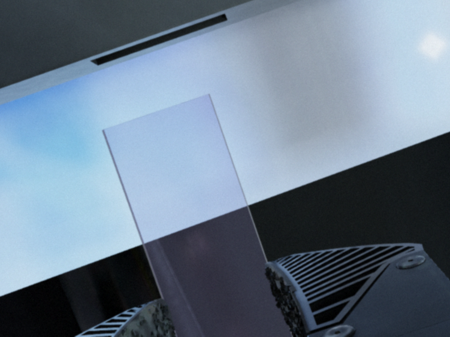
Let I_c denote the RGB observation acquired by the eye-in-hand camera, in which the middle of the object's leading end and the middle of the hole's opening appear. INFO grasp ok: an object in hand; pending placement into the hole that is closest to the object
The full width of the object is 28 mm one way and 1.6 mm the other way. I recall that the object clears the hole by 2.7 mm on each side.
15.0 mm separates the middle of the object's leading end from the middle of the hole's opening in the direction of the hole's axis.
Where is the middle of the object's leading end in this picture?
[155, 112]
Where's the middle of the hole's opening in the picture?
[159, 40]
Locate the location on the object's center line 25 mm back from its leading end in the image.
[188, 208]
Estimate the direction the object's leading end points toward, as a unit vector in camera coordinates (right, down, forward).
[-0.33, -0.94, -0.06]
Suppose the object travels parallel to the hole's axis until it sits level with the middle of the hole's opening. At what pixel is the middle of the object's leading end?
[136, 54]
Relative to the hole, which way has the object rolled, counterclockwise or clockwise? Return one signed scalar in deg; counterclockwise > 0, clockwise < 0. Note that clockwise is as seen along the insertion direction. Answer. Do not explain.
6
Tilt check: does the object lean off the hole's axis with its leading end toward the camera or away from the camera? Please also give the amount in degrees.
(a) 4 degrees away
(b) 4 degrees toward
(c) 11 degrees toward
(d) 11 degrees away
c
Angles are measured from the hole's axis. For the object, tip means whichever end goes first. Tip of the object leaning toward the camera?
Yes
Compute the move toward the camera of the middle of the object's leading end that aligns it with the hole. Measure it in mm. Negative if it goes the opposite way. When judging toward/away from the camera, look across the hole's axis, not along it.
7.1
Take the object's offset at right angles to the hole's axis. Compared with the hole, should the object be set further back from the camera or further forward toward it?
Further forward
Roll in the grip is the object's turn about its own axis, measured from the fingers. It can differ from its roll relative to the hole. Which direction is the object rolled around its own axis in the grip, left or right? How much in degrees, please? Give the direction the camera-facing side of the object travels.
Left, 6 degrees
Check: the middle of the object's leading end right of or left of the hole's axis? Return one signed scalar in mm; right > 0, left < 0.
-6.3
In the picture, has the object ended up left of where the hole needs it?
Yes
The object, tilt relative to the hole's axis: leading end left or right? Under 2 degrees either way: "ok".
ok
